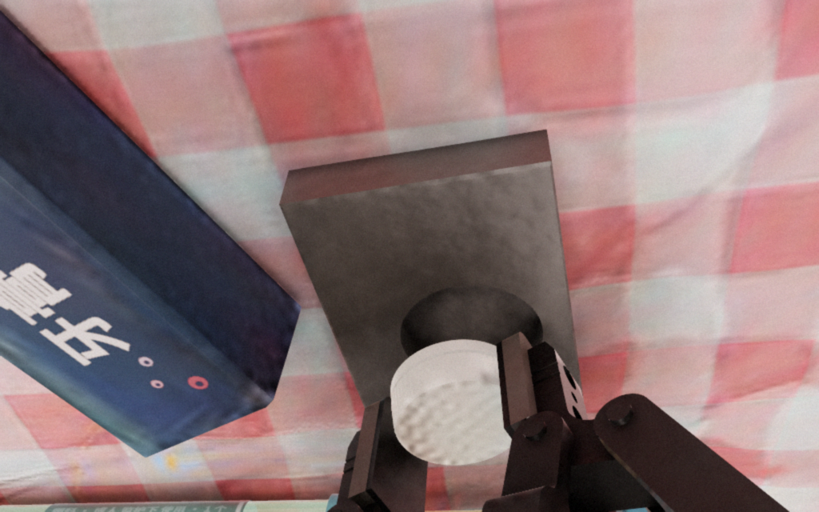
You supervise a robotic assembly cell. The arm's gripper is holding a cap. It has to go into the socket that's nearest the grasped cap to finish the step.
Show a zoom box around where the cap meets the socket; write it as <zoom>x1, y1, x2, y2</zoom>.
<zoom>330, 172, 670, 512</zoom>
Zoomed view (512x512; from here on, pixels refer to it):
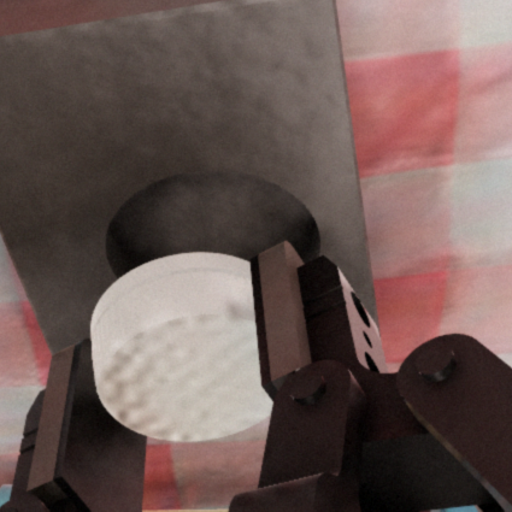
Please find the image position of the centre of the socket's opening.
(212, 248)
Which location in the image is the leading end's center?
(189, 322)
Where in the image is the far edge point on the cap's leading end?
(191, 386)
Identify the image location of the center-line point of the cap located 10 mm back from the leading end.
(196, 366)
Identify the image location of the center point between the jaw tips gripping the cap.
(196, 354)
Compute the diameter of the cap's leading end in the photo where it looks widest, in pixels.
198 px
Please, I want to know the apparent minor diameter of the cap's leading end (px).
133 px
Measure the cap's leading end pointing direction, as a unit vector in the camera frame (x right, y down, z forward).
[-0.07, -0.62, 0.78]
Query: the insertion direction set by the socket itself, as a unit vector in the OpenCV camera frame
[0.05, -0.66, 0.75]
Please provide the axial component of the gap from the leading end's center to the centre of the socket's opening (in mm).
14.7 mm
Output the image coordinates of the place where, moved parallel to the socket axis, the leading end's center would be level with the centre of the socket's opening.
(189, 262)
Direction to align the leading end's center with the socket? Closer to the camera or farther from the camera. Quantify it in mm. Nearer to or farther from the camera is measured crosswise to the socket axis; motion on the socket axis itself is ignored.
closer, 3.7 mm
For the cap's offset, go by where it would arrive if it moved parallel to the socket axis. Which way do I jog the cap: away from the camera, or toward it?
toward
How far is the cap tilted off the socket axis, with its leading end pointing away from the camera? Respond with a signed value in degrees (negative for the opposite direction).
2
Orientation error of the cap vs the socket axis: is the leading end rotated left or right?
left
